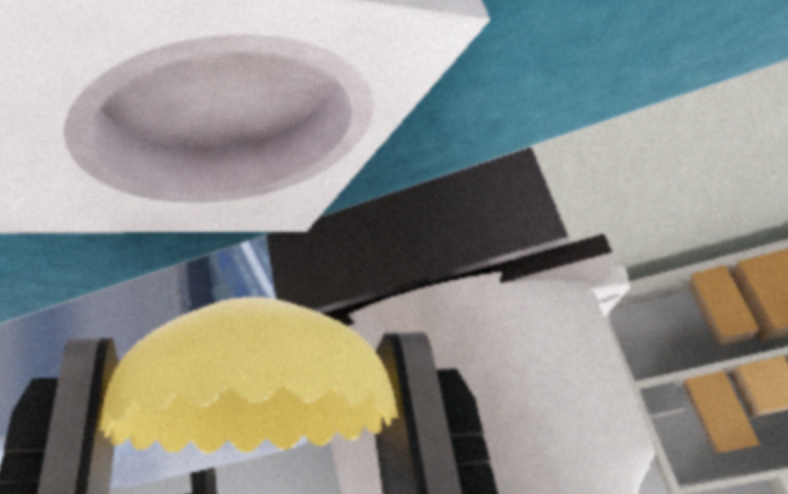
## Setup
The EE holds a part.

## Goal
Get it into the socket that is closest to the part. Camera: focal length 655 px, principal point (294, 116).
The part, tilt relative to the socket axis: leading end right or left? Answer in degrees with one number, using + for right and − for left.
+6

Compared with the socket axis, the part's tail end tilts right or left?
Left

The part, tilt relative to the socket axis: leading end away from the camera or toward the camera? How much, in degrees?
1° away
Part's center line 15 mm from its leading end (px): (249, 400)
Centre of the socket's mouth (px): (225, 134)
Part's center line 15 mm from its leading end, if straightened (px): (258, 399)
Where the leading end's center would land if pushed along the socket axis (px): (229, 165)

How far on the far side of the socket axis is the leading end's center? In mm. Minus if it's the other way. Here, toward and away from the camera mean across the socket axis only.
+12

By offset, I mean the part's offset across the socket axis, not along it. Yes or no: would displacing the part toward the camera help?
Yes
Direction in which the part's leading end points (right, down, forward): [-0.06, -0.83, 0.56]
